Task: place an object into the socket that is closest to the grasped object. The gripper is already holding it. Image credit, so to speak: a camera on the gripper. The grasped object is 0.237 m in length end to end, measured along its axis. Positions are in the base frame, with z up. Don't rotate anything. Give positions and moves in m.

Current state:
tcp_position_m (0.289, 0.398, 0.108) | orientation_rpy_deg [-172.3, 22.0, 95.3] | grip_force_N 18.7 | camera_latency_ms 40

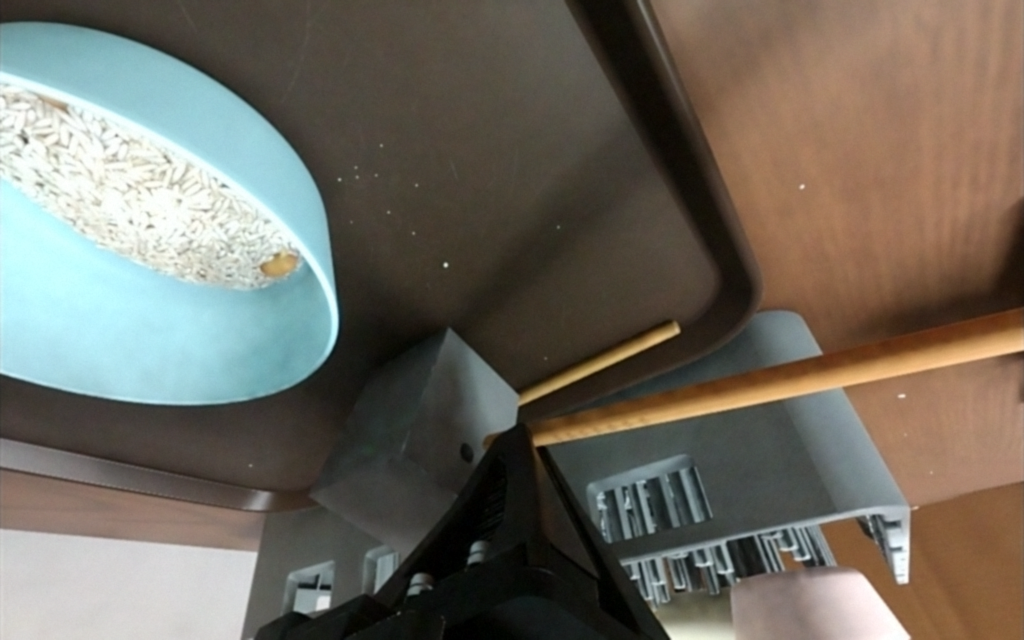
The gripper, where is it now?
(0.289, 0.398, 0.108)
